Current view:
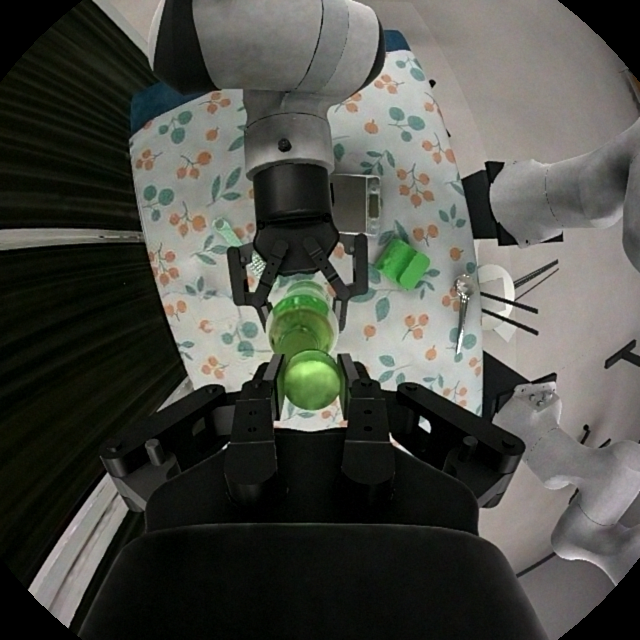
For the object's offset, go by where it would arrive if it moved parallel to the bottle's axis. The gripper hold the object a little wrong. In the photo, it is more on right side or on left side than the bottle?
Right side
